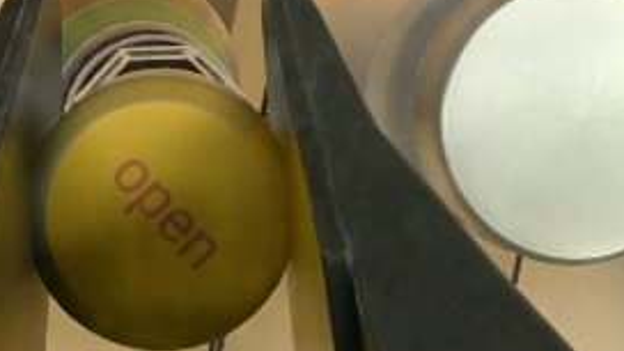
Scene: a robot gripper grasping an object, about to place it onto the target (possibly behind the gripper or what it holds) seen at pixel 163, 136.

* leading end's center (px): (162, 194)
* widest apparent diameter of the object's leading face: 254 px
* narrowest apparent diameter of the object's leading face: 251 px
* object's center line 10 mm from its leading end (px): (160, 211)
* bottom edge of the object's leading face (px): (162, 321)
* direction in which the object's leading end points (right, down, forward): [0.02, 0.02, 1.00]
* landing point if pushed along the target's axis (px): (151, 175)
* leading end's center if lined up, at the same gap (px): (175, 150)
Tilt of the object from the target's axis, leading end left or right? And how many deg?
right, 7°
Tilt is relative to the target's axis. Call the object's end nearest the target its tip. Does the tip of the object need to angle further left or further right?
Further left
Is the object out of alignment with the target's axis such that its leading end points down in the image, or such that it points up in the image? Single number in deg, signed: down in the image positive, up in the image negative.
-1
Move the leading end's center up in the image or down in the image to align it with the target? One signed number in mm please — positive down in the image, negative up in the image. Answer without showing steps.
-6
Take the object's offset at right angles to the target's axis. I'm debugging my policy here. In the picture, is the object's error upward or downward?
Downward
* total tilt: 7°
